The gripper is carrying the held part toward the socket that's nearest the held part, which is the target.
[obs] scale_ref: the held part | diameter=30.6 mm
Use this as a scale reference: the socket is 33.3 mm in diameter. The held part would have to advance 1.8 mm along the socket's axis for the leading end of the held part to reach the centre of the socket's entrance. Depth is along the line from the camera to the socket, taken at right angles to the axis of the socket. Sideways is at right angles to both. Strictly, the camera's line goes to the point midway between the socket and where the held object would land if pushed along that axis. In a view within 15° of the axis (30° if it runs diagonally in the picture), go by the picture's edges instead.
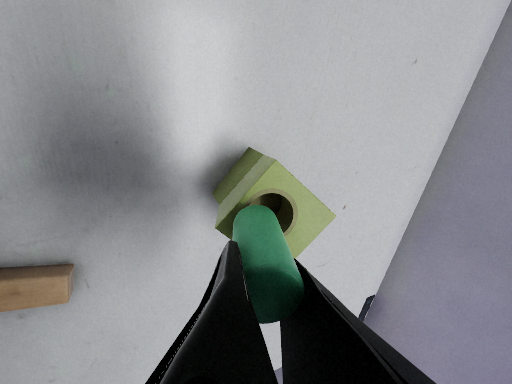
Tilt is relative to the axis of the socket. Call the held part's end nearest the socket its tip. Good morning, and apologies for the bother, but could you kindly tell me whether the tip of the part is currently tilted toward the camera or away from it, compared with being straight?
Toward
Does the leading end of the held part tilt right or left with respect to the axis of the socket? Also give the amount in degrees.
right, 3 degrees
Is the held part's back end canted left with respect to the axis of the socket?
yes
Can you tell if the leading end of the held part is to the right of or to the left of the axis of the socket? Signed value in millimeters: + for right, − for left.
-11.7
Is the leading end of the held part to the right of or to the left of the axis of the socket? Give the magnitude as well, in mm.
left, 11.7 mm
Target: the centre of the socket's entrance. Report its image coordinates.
(270, 216)
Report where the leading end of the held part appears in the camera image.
(255, 224)
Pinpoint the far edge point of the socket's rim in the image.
(277, 236)
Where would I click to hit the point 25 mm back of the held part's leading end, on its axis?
(258, 245)
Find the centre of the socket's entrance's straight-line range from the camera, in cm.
14.2 cm
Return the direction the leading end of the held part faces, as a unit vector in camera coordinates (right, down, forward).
[-0.08, -0.32, 0.94]
